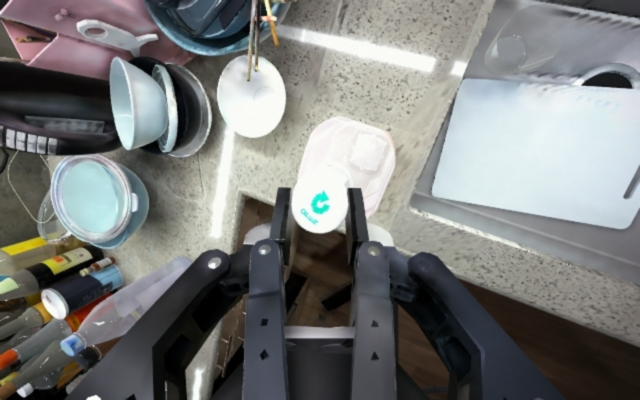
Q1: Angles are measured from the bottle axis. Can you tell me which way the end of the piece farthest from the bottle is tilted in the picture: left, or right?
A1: Right

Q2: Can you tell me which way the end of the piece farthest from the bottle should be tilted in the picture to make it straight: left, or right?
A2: Left

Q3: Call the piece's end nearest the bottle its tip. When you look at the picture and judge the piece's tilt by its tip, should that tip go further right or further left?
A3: The tip should go further right.

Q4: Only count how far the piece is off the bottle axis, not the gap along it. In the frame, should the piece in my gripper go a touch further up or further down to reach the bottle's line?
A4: up

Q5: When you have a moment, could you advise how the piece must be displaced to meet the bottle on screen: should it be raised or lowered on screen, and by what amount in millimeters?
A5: Raised, 2.6 mm
